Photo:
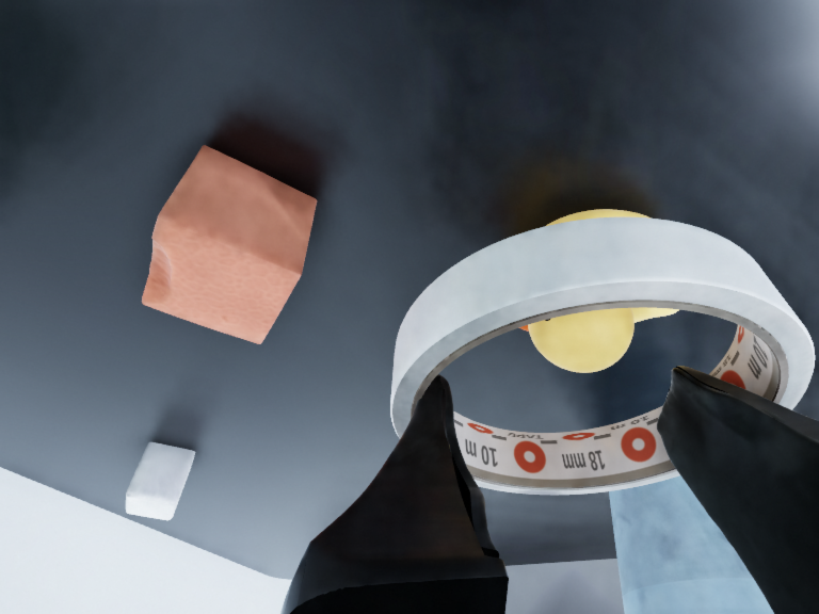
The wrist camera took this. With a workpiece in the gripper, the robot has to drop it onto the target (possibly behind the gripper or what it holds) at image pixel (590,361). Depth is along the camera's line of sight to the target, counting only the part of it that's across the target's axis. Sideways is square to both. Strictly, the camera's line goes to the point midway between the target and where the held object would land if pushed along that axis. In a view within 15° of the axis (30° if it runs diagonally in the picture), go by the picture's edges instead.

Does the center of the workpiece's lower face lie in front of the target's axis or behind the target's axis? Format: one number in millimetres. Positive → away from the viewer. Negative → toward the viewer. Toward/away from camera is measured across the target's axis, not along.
-7.4

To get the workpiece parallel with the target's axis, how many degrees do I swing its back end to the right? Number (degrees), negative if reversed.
0

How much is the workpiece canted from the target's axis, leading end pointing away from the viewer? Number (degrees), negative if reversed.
1

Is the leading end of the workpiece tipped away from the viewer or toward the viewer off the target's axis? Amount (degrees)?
Away, 1°

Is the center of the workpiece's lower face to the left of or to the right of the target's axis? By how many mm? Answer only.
Left, 5.4 mm

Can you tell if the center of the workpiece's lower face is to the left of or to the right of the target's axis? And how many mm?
Left, 5.4 mm

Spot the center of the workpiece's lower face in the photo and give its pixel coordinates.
(567, 358)

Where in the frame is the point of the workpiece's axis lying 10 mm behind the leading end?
(576, 391)

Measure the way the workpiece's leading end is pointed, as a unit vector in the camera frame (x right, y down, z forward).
[0.03, -0.72, 0.69]

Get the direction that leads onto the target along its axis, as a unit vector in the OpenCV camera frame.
[0.03, -0.74, 0.67]

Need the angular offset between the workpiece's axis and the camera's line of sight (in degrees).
54°

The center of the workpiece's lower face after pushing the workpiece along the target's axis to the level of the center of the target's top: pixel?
(565, 350)

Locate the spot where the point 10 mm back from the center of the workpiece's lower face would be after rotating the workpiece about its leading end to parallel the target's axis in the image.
(576, 392)

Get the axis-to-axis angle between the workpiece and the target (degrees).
1°
